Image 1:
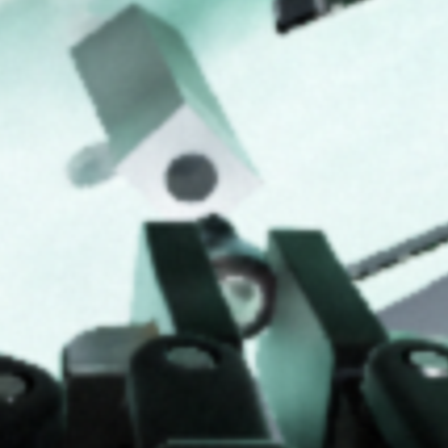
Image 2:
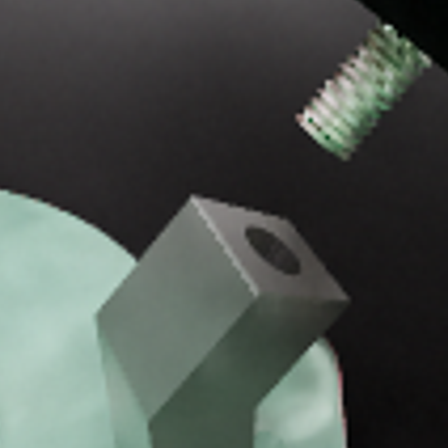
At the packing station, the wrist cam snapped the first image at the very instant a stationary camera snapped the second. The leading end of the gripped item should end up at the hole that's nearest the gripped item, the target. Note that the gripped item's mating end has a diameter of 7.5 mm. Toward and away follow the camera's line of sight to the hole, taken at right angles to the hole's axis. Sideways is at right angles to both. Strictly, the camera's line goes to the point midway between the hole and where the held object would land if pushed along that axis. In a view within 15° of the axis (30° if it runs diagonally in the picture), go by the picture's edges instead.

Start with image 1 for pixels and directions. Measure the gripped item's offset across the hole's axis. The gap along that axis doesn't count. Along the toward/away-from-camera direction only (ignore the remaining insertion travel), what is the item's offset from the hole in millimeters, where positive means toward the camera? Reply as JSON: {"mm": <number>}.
{"mm": -4.7}
